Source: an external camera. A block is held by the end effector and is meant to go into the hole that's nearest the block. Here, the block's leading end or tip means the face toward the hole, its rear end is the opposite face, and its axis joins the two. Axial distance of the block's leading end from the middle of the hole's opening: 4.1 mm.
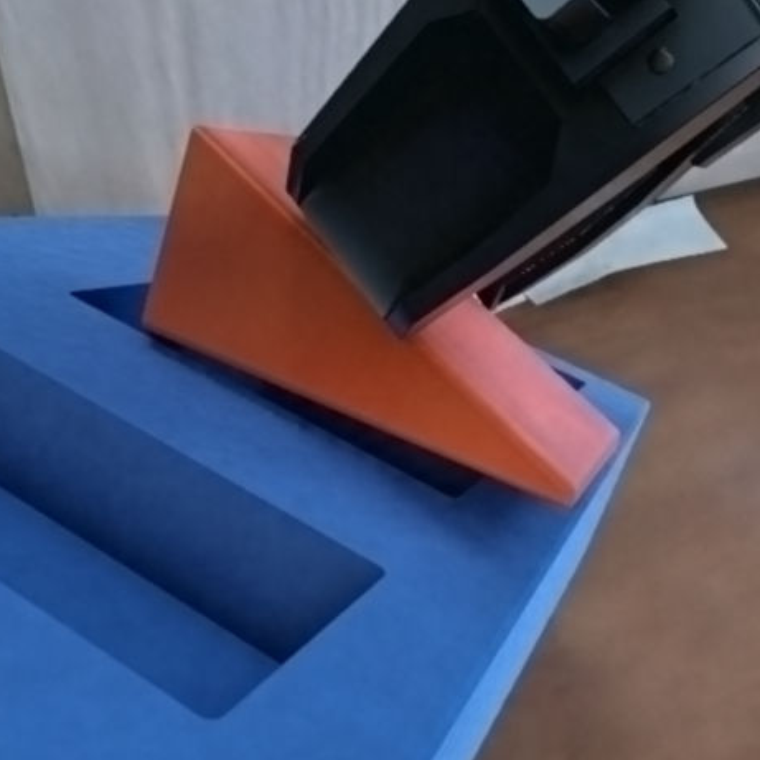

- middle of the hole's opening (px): (301, 370)
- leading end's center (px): (383, 390)
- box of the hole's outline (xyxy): [65, 277, 521, 502]
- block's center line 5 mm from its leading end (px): (393, 354)
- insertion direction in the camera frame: [-0.35, 0.92, 0.16]
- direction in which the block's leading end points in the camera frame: [-0.28, 0.95, 0.15]
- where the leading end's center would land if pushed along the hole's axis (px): (371, 419)
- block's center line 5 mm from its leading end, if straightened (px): (396, 355)

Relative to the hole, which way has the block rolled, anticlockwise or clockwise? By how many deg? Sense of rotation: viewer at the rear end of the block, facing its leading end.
0 degrees

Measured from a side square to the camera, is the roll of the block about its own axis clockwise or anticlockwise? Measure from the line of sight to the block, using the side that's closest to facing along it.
clockwise

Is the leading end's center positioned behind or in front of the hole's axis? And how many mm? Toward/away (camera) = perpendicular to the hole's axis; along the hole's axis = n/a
in front, 8.2 mm

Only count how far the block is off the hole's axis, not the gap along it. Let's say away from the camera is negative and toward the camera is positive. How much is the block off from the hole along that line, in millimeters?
+8.2 mm

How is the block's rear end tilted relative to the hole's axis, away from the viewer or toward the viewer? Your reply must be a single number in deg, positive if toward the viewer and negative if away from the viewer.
0

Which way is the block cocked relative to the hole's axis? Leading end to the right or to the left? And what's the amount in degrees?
right, 5 degrees
